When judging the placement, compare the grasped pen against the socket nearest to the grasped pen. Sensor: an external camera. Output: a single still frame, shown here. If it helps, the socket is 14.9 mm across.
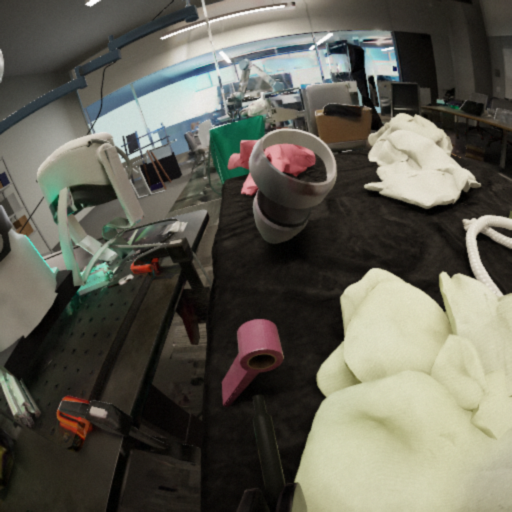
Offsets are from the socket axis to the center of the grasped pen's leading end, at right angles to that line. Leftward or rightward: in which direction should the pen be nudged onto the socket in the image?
Rightward

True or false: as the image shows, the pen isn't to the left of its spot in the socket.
False

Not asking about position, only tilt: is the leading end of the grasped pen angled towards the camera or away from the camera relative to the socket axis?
Towards

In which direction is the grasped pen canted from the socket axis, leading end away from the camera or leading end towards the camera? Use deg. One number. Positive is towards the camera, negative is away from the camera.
12

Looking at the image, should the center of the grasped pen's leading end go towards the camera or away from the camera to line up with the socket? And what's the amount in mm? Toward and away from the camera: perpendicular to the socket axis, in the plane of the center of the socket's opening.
7 mm towards
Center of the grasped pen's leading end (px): (257, 396)
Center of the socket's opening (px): (261, 361)
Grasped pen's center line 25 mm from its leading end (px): (266, 439)
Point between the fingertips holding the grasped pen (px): (277, 501)
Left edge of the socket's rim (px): (248, 363)
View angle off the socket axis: 58°
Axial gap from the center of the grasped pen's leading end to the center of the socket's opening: 18 mm
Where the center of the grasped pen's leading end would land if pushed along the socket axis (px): (254, 369)
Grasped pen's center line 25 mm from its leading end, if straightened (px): (264, 438)
